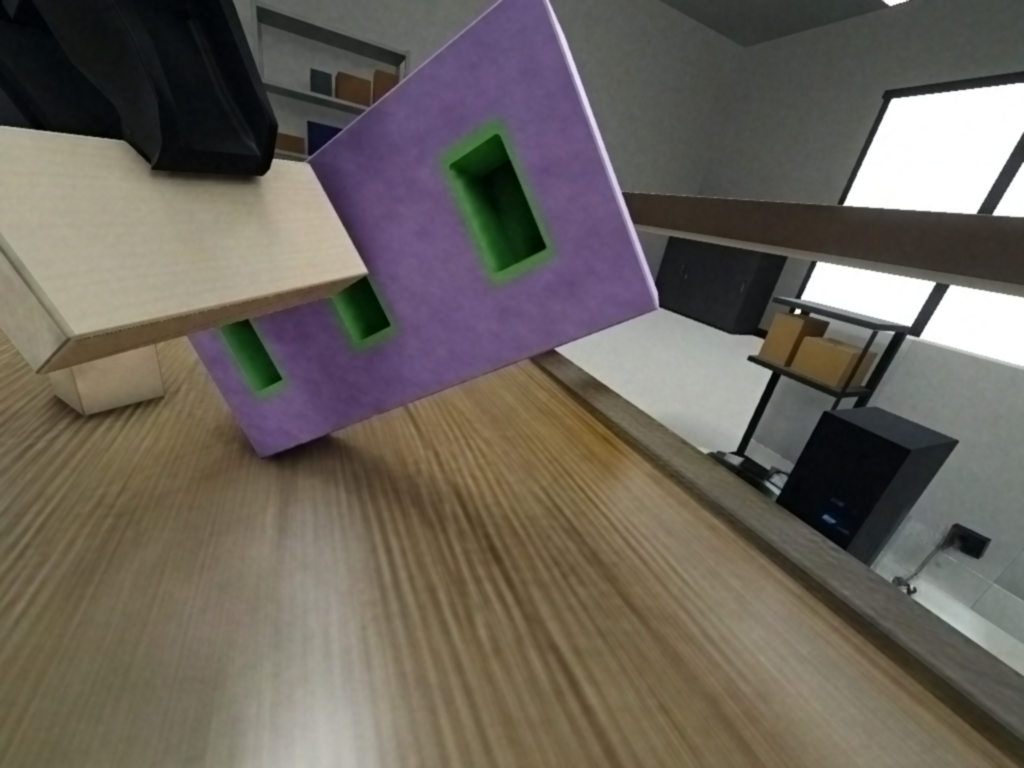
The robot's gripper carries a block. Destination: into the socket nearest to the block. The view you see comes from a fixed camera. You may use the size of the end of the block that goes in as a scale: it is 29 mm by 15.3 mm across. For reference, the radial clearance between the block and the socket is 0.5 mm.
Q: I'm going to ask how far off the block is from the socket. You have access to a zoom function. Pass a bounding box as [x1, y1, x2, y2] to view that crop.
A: [0, 0, 590, 590]
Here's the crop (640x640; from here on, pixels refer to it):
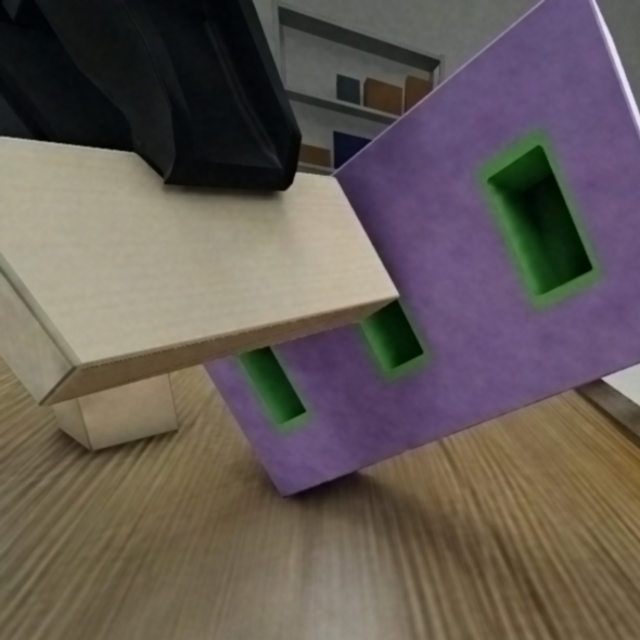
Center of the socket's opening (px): [380, 316]
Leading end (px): [349, 252]
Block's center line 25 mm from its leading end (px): [252, 260]
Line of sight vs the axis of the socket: 40°
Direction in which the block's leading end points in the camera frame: [0.33, -0.38, 0.86]
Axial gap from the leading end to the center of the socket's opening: 17 mm
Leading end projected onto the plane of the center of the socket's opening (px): [396, 253]

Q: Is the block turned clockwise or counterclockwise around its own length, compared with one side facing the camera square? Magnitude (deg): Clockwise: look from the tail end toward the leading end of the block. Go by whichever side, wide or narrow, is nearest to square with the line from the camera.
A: 23° counterclockwise

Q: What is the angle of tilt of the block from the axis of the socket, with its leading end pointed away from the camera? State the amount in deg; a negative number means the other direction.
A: -1

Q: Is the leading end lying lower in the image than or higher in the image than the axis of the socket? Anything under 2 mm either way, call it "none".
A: Higher

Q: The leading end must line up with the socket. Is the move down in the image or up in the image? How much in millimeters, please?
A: 17 mm down

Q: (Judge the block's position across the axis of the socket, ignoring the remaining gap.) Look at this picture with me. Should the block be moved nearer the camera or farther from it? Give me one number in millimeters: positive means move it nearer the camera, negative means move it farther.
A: -10 mm

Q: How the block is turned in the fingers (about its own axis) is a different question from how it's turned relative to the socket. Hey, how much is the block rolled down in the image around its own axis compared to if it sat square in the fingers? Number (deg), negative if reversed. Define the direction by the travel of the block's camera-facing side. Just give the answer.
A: 2
